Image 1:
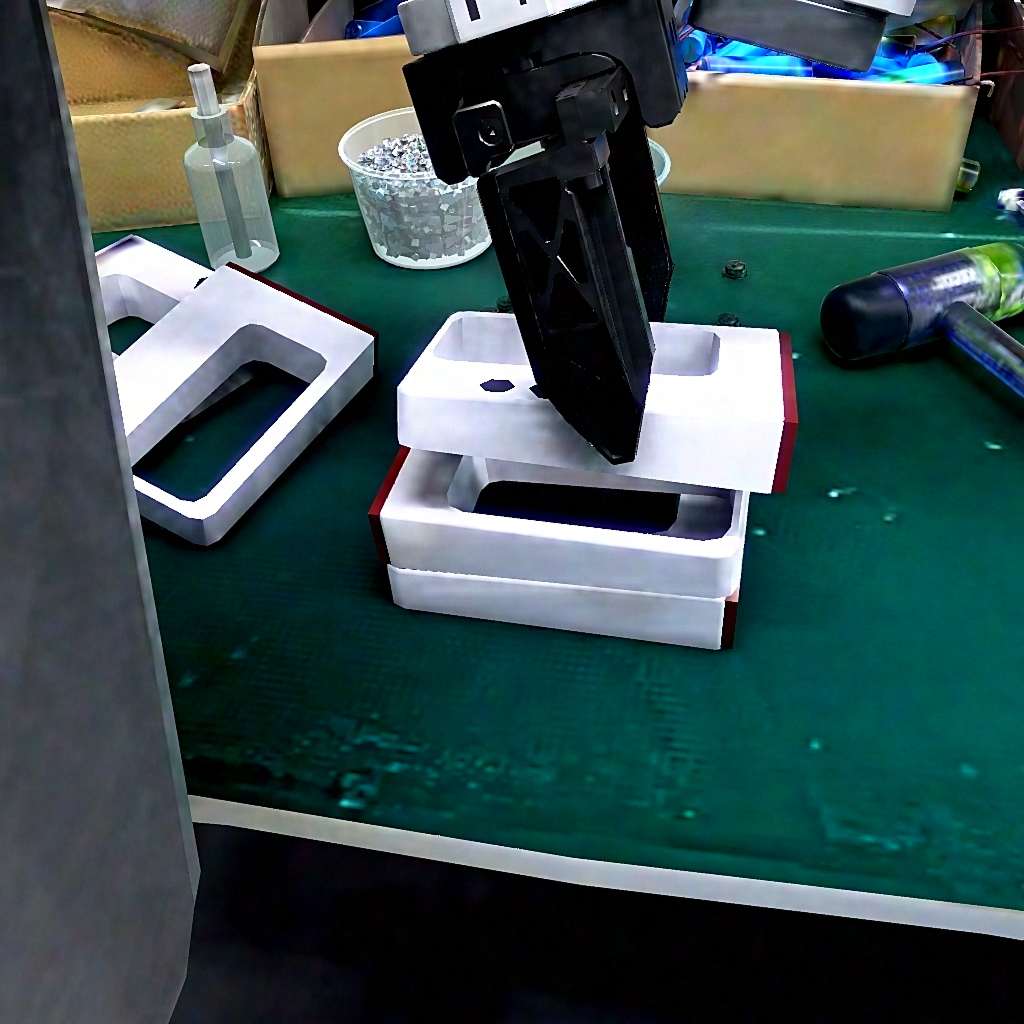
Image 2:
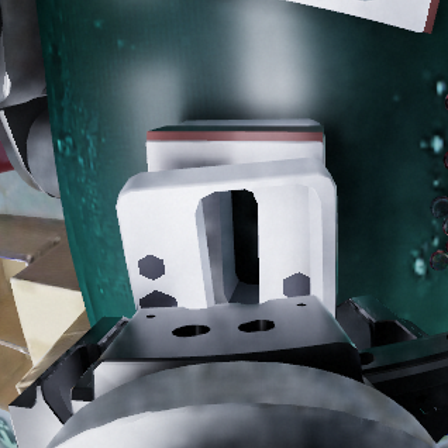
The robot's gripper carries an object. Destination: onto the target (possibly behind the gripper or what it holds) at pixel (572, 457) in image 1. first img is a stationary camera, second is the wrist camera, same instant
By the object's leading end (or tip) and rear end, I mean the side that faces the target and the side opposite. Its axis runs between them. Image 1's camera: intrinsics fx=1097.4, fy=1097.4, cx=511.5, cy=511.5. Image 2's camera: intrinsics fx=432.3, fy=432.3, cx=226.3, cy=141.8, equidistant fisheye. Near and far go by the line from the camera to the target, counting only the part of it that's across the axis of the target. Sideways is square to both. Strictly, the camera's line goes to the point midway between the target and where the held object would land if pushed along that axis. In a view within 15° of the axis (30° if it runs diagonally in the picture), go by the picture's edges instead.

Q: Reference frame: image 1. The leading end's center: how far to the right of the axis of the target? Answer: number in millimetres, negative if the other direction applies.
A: 7.8
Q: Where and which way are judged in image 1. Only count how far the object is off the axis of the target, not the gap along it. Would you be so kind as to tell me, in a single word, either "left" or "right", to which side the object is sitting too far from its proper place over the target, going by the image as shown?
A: right
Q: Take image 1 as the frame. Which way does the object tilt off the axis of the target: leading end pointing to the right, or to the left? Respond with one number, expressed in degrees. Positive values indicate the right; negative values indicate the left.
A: -5
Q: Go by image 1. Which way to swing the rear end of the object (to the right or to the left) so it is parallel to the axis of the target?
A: left
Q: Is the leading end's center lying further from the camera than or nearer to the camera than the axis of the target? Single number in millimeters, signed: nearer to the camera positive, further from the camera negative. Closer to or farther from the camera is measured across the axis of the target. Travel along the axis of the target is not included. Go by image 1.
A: -2.0
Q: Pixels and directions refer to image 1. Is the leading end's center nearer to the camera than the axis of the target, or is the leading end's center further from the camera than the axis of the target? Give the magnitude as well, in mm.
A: further, 2.0 mm
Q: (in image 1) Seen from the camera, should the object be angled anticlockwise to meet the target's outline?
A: No
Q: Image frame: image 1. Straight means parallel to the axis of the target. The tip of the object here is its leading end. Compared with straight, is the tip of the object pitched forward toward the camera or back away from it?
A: The tip is pitched forward toward the camera.
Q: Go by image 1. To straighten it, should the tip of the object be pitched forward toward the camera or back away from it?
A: The tip should be pitched back away from the camera.
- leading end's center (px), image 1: (598, 418)
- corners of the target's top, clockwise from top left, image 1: (437, 375), (758, 405), (738, 559), (369, 513)
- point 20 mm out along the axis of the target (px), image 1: (570, 401)
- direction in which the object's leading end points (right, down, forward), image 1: [-0.05, 0.87, 0.49]
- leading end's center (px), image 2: (237, 297)
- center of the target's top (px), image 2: (234, 263)
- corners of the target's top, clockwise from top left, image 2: (143, 135), (325, 135), (314, 369), (167, 352)
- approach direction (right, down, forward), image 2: [0.24, -0.20, 0.95]
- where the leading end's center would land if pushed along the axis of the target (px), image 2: (244, 280)
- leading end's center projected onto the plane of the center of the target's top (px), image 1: (598, 452)
